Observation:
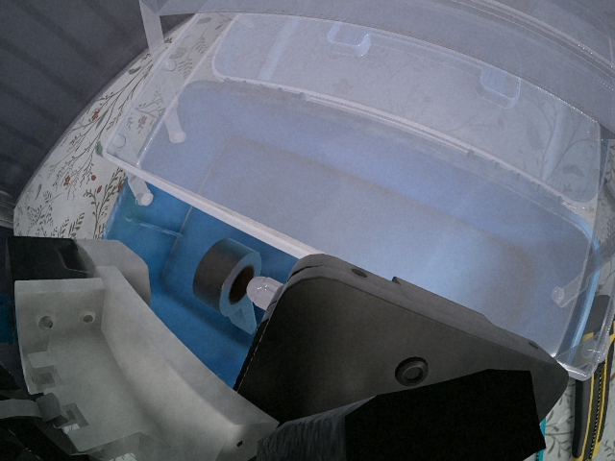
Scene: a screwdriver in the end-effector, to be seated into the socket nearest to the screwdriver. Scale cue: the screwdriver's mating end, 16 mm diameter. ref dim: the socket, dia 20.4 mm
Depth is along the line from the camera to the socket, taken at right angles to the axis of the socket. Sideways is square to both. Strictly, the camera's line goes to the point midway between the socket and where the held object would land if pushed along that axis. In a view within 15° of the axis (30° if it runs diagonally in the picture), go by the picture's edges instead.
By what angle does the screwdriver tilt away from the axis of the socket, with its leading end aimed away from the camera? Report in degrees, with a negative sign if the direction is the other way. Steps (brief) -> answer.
If it were straight, the screwdriver would be seen about 68° from end-on
It's seen about 78° from end-on
Its back end leans 78 - 68 = 10° away from the camera, so its leading end points toward the camera
Answer: -10

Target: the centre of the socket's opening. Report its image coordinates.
(241, 284)

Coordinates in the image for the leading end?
(248, 284)

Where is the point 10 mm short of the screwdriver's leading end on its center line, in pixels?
(265, 292)

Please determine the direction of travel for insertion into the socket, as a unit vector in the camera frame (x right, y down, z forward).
[-0.88, -0.38, 0.28]

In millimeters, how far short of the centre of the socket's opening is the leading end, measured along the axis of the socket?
1.7 mm

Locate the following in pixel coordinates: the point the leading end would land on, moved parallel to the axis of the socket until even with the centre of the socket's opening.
(246, 282)
